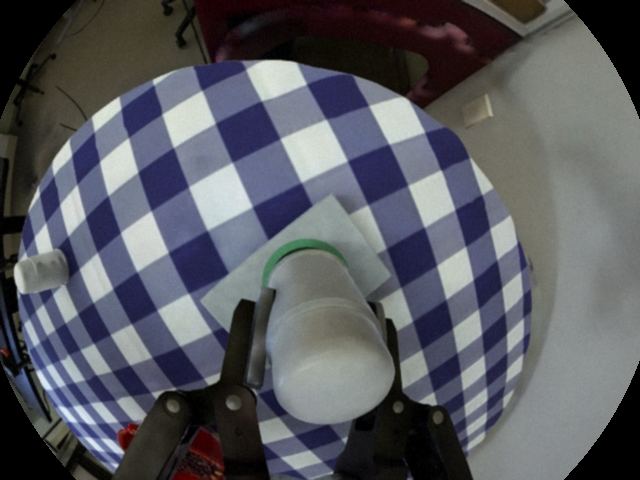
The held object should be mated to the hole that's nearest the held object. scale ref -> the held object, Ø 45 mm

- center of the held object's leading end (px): (310, 292)
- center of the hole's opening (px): (307, 283)
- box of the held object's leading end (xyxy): [265, 249, 353, 329]
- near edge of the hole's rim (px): (297, 248)
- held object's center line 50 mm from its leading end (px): (327, 353)
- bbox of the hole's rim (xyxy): [270, 247, 342, 316]
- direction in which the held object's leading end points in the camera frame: [-0.14, -0.19, 0.97]
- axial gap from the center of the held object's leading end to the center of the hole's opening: 27.7 mm
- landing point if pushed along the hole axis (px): (306, 278)
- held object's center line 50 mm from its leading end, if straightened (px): (324, 341)

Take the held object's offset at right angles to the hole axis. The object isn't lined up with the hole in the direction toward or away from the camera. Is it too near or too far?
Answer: Too near

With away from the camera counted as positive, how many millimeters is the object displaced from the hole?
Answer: -3.3 mm

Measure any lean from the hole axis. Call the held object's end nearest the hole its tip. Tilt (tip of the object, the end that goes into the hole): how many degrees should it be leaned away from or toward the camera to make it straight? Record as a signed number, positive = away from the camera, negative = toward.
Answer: 6°

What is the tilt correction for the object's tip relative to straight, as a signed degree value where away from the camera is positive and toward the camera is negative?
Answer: +6°
